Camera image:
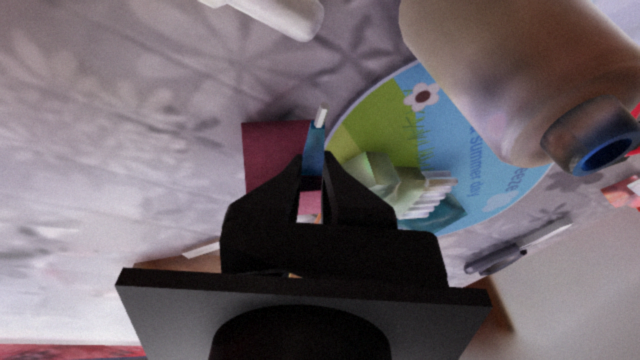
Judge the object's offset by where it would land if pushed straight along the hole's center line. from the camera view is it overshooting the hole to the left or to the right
to the right

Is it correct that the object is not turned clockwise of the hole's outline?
No

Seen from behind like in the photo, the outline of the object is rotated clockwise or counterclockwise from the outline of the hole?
clockwise

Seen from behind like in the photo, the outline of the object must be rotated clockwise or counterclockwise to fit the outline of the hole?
counterclockwise

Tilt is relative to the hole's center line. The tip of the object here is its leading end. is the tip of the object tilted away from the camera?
yes

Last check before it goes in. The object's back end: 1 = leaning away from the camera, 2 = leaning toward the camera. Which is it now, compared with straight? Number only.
2

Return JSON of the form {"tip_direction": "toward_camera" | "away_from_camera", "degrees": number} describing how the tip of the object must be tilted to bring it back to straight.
{"tip_direction": "toward_camera", "degrees": 5.3}
